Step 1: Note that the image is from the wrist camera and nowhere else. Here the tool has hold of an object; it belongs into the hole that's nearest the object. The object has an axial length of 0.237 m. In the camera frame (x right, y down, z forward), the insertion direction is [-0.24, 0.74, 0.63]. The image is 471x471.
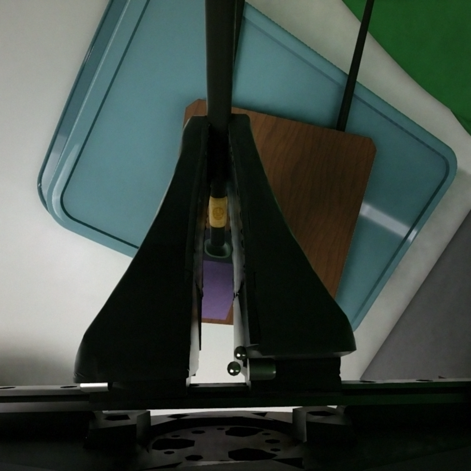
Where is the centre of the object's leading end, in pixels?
(217, 241)
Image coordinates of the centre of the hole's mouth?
(217, 248)
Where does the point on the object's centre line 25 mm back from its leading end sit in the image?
(218, 209)
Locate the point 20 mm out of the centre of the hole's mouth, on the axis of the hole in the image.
(227, 214)
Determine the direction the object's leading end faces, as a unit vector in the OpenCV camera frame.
[-0.05, 0.52, 0.85]
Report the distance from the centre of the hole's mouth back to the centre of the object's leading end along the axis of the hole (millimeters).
2.7
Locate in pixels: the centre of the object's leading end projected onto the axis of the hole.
(218, 243)
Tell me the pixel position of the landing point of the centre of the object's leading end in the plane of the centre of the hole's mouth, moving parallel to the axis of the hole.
(216, 245)
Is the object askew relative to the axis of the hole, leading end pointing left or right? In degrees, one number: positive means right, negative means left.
8
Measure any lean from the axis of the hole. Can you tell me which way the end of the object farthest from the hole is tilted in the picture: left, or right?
Left
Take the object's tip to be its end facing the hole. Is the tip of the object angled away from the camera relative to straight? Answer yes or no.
yes
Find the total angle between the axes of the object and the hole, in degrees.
21
